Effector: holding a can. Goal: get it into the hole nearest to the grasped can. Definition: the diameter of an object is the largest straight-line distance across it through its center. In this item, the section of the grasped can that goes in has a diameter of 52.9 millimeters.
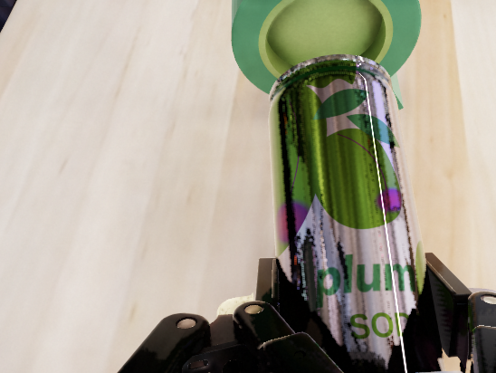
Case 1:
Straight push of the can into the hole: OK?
Not yet. Tilt the can's back end 5 deg toward the viewer, pivoting on its leading end. Move the can 0.7 mm to the right. Then guide it straight in.

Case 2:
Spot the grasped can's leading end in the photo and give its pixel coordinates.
(329, 96)

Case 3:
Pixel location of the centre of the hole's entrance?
(325, 43)

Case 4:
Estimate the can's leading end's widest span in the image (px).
124

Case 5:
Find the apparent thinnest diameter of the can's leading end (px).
74

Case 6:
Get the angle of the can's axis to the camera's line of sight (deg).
54

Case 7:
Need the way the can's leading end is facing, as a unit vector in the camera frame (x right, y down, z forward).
[-0.06, -0.93, 0.36]

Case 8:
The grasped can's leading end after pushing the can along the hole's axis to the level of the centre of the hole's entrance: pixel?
(323, 43)
